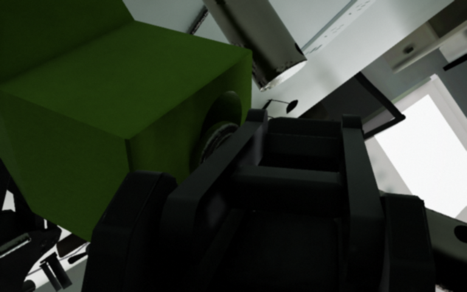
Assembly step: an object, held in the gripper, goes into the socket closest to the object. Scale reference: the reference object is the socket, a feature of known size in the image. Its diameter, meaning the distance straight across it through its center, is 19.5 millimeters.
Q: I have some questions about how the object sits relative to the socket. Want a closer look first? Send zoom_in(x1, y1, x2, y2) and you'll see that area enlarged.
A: zoom_in(120, 60, 320, 260)
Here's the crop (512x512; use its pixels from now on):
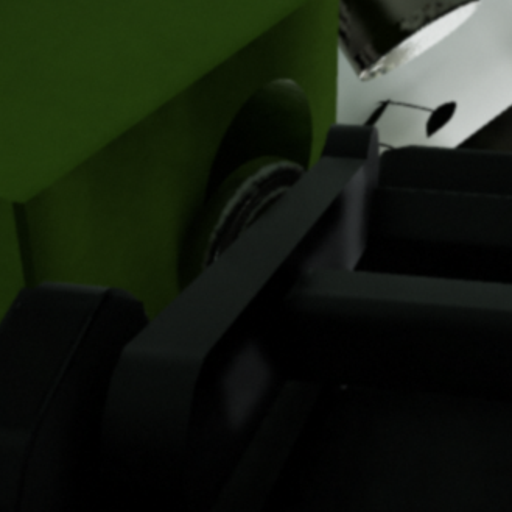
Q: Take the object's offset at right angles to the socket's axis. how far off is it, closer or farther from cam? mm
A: closer, 1.1 mm
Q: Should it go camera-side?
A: No.
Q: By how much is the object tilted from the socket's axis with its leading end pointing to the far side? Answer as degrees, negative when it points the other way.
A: +4
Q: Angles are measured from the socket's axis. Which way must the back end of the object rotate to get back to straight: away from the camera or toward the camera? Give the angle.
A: Away from the camera, 4°
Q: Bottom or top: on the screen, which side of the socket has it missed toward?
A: bottom
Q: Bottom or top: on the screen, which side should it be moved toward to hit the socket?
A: top
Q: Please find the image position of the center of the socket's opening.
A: (260, 176)
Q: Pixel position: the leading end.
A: (240, 244)
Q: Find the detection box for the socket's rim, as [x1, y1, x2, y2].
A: [202, 79, 312, 271]
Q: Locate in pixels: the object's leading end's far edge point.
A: (285, 258)
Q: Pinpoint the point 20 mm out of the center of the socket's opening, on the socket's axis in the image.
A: (445, 240)
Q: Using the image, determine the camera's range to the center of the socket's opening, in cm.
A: 12.5 cm
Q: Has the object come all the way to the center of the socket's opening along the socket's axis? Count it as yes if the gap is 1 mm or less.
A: yes
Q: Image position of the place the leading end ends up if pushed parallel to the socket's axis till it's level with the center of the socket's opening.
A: (232, 241)
